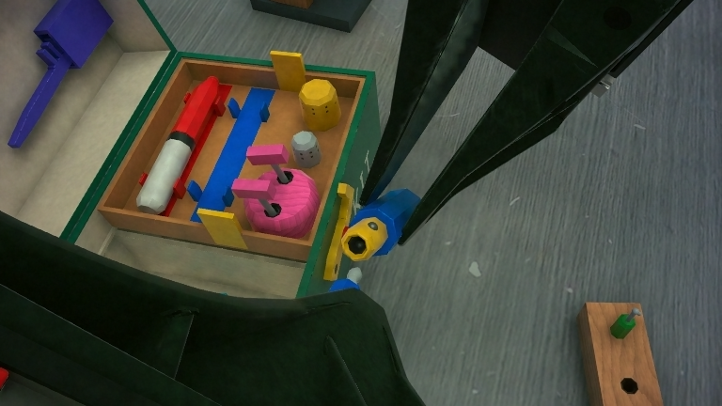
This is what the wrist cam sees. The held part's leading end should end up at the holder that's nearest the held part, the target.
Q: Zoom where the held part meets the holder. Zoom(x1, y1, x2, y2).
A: zoom(320, 210, 430, 320)
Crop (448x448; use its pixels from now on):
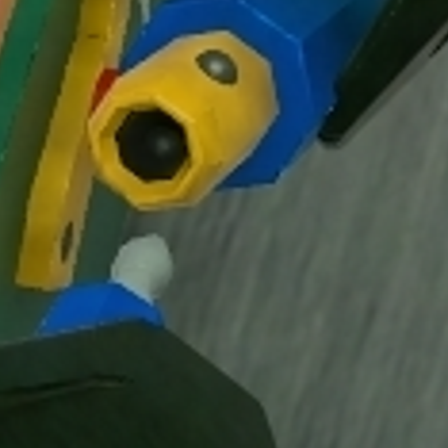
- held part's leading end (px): (155, 244)
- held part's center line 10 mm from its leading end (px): (127, 298)
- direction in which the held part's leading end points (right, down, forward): [0.20, -0.29, 0.94]
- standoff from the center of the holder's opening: 5.4 mm
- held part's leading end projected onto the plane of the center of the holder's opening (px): (177, 221)
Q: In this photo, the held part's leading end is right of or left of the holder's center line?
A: right
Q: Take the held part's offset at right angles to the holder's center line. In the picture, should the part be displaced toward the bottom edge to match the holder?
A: No
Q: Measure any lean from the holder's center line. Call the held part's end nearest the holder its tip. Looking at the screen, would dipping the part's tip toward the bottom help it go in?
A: Yes
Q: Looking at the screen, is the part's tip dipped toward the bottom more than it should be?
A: No
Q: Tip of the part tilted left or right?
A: Left
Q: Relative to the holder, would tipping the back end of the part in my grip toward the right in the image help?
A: No
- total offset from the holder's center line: 6.3 mm
